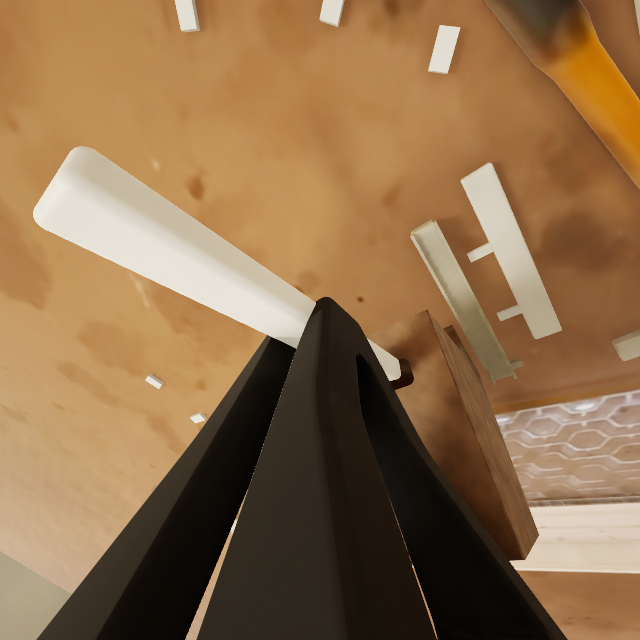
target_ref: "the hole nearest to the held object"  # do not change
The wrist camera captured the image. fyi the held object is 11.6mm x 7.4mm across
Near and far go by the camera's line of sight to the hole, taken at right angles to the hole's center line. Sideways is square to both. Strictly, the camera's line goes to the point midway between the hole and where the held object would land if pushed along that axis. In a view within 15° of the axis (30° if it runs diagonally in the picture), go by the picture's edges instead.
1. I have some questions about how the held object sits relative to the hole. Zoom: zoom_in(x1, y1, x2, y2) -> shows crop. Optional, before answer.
zoom_in(330, 320, 430, 420)
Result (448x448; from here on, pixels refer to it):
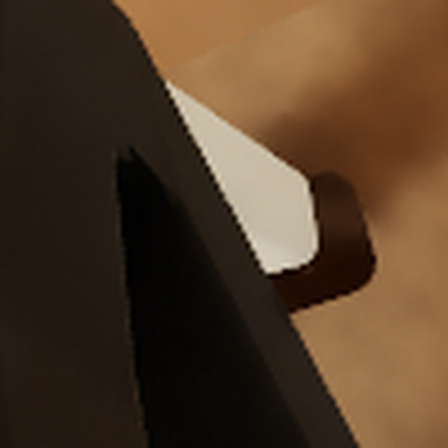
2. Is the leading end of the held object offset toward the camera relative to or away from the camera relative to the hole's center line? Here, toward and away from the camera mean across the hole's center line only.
Away
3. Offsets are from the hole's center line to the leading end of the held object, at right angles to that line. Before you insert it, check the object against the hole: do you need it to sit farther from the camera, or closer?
Closer
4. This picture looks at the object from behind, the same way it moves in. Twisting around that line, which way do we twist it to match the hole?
Counterclockwise.
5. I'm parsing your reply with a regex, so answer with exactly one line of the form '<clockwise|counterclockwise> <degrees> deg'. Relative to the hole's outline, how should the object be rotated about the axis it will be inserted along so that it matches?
counterclockwise 6 deg
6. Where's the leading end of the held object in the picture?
[249, 235]
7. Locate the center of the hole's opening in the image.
[280, 251]
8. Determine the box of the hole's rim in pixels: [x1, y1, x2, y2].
[187, 163, 384, 339]
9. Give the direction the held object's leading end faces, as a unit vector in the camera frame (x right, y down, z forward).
[0.59, 0.38, 0.71]
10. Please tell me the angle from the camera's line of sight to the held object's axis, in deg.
29 deg
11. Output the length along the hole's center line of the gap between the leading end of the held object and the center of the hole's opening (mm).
1 mm
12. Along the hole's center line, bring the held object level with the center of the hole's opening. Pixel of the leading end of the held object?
[257, 239]
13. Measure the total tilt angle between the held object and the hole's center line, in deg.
1 deg
